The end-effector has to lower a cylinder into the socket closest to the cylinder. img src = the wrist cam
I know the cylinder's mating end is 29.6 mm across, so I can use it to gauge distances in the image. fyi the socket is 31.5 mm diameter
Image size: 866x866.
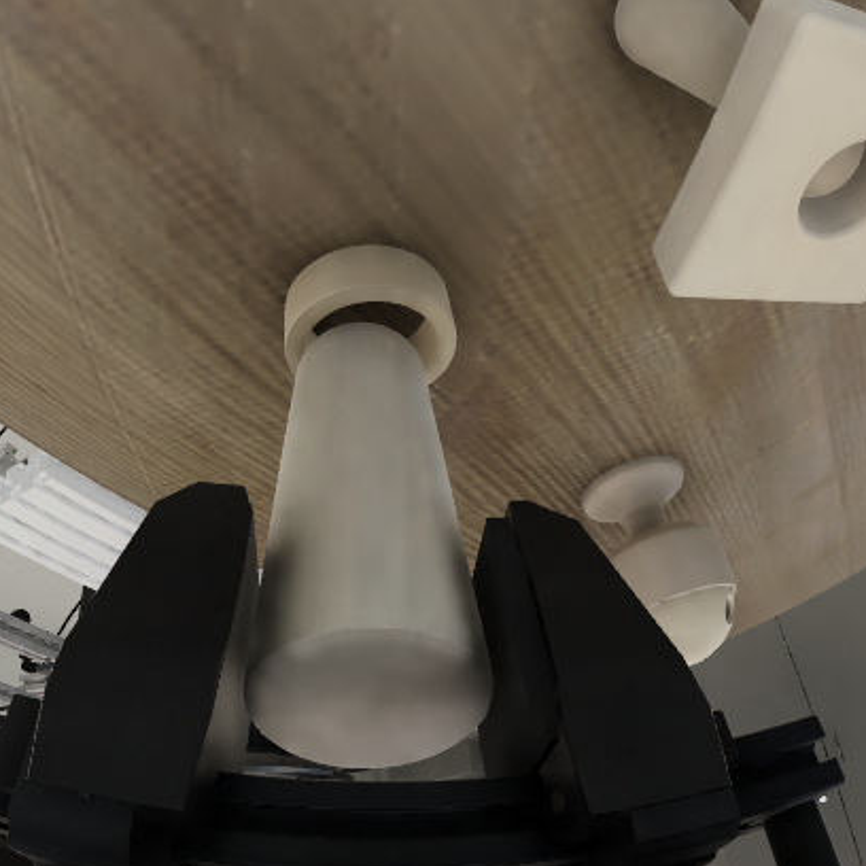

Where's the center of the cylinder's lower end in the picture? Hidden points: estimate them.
(360, 381)
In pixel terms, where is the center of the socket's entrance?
(371, 352)
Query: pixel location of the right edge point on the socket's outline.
(439, 345)
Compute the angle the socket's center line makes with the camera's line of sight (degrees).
47°
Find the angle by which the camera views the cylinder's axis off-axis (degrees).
26°
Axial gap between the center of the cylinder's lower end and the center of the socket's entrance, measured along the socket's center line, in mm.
9 mm
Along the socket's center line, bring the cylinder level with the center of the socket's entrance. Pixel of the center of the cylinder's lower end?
(358, 354)
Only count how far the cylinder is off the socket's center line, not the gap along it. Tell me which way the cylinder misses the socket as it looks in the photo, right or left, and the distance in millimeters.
Left, 3 millimeters
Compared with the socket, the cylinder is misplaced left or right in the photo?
Left
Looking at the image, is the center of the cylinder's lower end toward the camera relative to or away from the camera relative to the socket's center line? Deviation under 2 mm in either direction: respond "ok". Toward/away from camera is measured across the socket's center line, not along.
ok
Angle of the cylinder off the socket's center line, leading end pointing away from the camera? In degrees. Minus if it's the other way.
24
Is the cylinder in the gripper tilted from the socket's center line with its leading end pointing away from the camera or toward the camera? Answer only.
Away
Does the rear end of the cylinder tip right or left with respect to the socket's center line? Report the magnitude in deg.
0°
